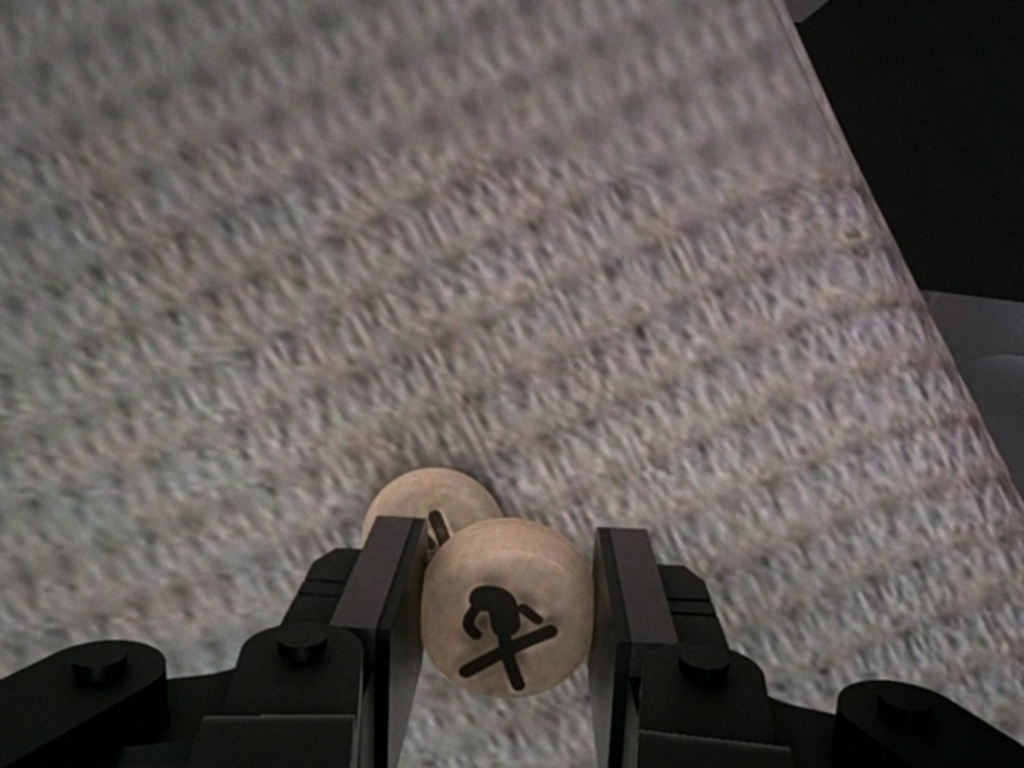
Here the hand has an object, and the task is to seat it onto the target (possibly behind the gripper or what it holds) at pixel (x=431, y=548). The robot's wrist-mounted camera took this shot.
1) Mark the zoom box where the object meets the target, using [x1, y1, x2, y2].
[210, 248, 730, 768]
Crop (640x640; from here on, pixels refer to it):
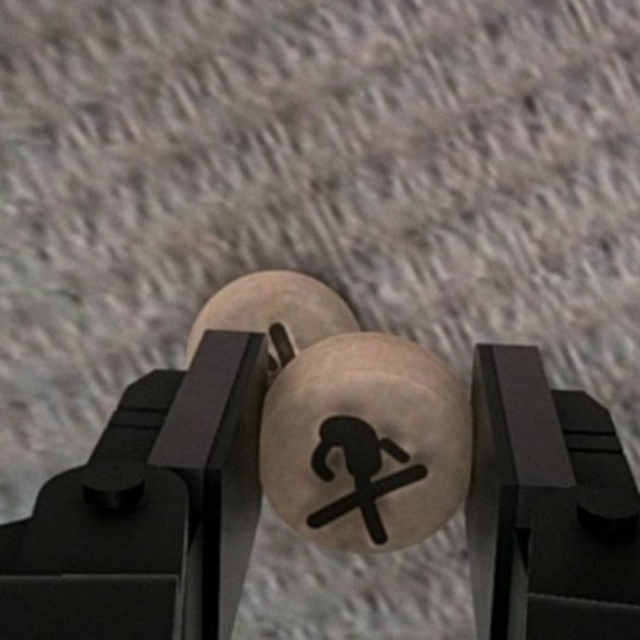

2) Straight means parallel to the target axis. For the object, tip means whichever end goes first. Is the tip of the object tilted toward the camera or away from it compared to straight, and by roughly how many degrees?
Toward the camera, 15°

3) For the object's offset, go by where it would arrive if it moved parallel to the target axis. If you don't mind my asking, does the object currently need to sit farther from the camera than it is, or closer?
farther

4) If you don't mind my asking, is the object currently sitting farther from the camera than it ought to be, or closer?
closer
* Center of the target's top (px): x=272, y=369
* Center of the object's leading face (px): x=368, y=417
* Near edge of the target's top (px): x=289, y=286
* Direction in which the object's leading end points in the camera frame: [0.03, -0.37, 0.93]
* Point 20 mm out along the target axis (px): x=258, y=413

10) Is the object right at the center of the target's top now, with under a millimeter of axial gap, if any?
No
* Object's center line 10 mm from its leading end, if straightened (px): x=366, y=445
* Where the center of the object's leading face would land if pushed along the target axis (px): x=372, y=352
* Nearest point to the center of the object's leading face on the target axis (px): x=250, y=438
